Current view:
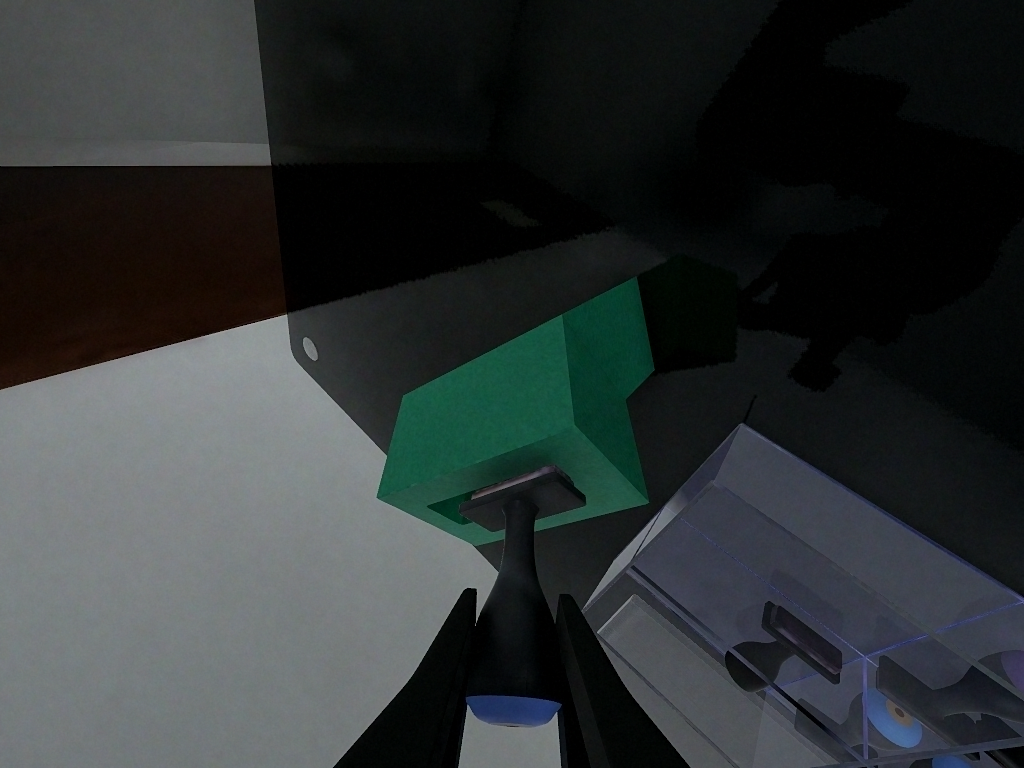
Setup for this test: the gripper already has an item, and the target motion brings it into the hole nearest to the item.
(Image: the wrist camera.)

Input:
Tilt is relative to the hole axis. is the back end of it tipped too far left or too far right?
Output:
left
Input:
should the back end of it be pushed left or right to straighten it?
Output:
right
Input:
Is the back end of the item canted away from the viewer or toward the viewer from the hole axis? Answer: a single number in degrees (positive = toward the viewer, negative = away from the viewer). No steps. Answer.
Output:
+2
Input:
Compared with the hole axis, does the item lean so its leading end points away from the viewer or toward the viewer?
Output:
Away
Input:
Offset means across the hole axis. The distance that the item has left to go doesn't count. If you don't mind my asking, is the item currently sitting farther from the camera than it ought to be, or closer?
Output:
closer
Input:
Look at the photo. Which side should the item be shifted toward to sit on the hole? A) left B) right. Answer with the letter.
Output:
A
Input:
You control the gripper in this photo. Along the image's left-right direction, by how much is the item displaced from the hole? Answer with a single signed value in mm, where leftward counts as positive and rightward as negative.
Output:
-13 mm
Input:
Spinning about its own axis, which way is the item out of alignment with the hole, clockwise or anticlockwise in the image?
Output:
It's out anticlockwise.
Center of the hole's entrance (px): (484, 503)
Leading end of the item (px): (521, 485)
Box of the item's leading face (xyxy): [471, 461, 574, 505]
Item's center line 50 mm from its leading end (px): (514, 669)
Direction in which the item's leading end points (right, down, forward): [0.05, -0.71, 0.70]
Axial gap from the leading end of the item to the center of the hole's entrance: 0.6 cm
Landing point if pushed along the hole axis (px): (521, 470)
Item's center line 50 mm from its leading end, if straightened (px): (521, 671)
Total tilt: 3 degrees
